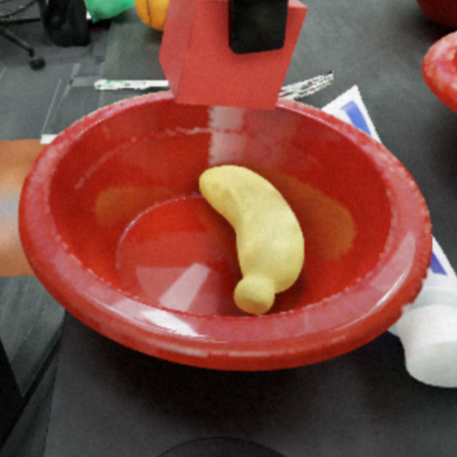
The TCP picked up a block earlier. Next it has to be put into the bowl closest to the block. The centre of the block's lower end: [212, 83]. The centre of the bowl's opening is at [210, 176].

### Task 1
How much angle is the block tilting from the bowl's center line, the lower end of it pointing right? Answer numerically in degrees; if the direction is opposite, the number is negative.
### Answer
-13
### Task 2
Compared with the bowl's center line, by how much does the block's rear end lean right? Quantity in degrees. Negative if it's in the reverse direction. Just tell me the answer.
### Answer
13
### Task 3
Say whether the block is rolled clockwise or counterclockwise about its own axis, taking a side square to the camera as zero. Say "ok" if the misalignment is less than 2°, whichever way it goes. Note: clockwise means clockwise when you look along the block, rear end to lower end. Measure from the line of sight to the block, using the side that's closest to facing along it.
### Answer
counterclockwise
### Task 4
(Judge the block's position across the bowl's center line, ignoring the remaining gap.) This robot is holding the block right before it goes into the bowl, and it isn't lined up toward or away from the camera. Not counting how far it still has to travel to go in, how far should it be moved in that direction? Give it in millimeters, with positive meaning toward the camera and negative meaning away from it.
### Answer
+35.0 mm
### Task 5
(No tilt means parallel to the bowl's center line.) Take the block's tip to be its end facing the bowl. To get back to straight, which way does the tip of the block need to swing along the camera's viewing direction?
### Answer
Away from the camera
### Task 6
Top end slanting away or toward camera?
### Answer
away
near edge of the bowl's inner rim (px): [208, 314]
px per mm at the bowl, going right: 2.2
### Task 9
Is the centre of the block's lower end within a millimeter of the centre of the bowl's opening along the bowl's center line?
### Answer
no
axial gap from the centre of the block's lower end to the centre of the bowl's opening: 2.97 cm
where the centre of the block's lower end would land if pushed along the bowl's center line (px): [211, 133]
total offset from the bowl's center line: 3.50 cm
